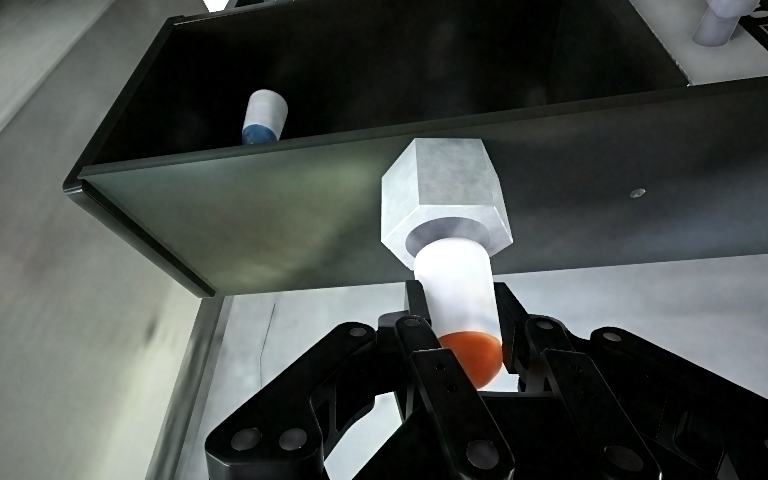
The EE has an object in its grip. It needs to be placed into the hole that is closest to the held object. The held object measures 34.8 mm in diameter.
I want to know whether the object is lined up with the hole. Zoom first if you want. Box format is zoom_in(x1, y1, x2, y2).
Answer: zoom_in(360, 140, 590, 370)
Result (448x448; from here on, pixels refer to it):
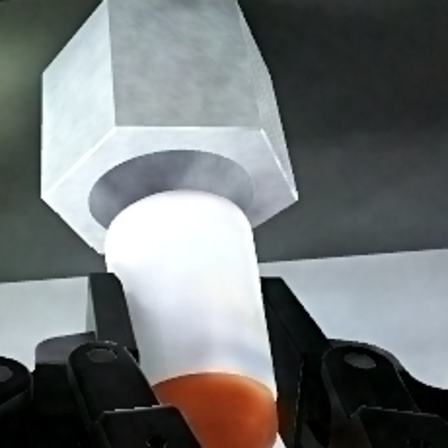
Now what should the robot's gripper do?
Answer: Tilt the object's rear end 8 degrees away from the camera, pivoting on its leading end. Shift the object 5.0 mm towards the camera. Then guide it straight in.
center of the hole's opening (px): (170, 200)
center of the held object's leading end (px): (175, 232)
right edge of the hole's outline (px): (254, 191)
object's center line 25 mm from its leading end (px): (188, 320)
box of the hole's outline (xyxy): [88, 149, 254, 242]
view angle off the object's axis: 51 degrees
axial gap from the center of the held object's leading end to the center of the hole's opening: 6.3 mm
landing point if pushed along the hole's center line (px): (173, 210)
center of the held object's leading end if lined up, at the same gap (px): (172, 222)
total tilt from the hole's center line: 8 degrees
